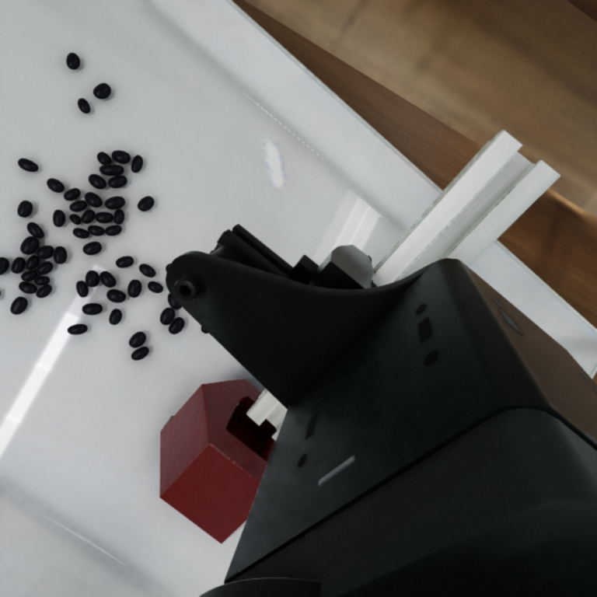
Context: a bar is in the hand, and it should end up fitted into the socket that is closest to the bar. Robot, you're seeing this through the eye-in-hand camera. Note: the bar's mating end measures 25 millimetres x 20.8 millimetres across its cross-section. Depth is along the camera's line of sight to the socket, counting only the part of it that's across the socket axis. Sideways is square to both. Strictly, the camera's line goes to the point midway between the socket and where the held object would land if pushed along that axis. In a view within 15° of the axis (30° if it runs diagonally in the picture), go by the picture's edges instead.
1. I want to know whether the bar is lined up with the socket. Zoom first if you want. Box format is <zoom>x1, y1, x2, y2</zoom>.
<zoom>180, 360, 340, 520</zoom>
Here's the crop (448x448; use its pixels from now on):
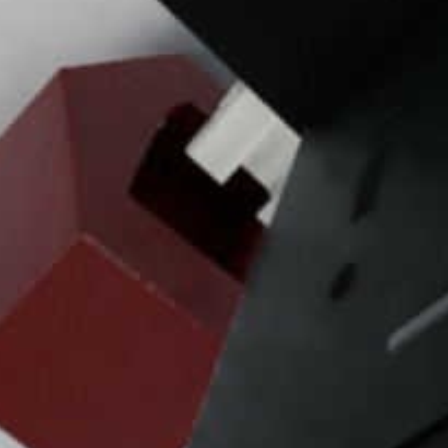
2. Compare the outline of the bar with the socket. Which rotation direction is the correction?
Counterclockwise
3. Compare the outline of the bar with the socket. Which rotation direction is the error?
Clockwise
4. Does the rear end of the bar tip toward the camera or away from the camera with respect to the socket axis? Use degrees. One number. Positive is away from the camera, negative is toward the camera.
-5.2
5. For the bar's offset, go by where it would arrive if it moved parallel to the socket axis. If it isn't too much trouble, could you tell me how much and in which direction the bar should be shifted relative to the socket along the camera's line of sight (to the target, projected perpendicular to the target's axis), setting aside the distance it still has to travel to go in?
2.2 mm away from the camera
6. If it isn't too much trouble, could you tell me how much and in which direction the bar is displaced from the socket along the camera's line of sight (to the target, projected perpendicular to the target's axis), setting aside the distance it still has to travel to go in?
2.2 mm toward the camera
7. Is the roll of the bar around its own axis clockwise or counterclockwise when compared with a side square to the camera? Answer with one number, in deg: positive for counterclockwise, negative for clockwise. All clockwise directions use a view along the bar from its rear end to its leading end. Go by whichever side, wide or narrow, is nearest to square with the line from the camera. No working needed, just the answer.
+7.4
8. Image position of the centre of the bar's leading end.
(267, 158)
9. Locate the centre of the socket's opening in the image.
(215, 186)
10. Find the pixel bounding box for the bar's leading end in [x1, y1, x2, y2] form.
[180, 73, 341, 259]
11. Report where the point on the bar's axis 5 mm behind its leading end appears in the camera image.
(287, 137)
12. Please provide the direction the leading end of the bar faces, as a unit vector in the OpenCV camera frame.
[-0.61, 0.73, 0.31]
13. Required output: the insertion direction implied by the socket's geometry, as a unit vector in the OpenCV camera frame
[-0.65, 0.73, 0.23]
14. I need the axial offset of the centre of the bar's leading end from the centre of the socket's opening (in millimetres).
10.7
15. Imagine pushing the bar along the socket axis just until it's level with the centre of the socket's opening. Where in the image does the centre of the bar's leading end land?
(221, 205)
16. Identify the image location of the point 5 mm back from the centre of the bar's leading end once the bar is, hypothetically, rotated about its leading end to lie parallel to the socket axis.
(288, 136)
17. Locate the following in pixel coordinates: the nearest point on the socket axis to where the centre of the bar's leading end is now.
(260, 140)
